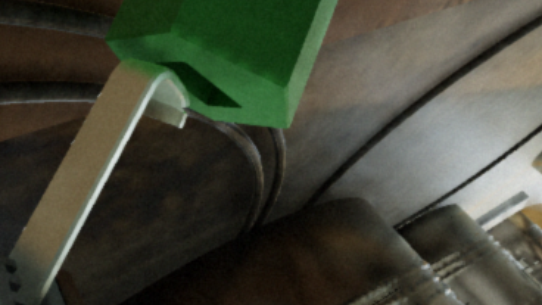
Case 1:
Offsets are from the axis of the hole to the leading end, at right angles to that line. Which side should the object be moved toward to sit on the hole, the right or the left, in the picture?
right
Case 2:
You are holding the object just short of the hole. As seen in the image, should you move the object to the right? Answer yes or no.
Yes
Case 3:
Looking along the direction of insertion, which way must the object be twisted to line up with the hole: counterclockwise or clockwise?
counterclockwise
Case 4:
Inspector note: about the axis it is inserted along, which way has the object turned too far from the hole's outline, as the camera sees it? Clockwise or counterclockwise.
clockwise
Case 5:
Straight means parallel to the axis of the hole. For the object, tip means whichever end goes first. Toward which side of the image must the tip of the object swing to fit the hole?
Left
